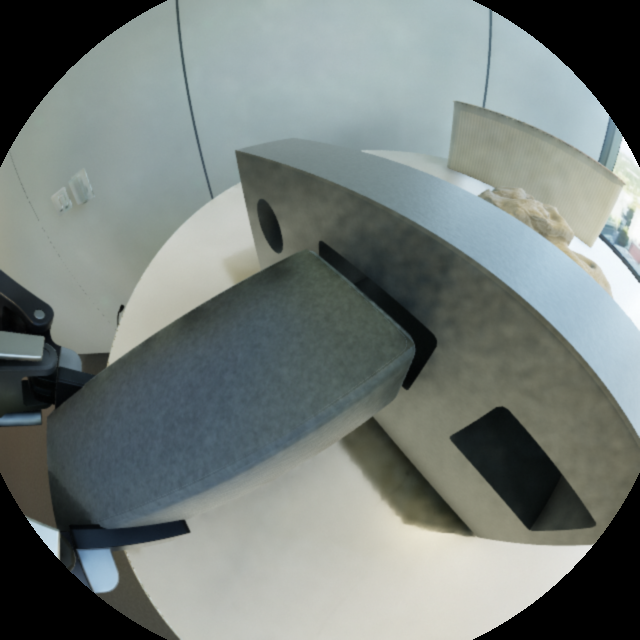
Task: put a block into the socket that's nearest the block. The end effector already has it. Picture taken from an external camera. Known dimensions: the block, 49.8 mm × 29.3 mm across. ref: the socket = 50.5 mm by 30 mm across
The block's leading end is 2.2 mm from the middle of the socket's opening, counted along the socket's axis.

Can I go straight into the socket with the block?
No. Swing the block's back end 2° up in the image and 5° toward the camera, pivoting on its leading end. Then guide it straight in.

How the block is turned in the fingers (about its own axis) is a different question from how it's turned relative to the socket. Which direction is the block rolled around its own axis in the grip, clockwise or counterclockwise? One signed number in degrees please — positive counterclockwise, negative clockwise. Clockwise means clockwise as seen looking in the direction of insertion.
2

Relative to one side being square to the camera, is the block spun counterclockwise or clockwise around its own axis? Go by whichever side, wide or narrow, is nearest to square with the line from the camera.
Counterclockwise
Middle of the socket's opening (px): (364, 314)
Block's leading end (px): (358, 317)
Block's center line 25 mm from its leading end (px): (289, 359)
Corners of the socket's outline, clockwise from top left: (318, 238), (440, 340), (406, 391), (321, 299)
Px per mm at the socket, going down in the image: 3.2
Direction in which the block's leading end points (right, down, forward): [0.83, -0.50, 0.25]
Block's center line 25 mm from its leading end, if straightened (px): (289, 356)
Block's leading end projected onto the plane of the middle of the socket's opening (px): (364, 313)
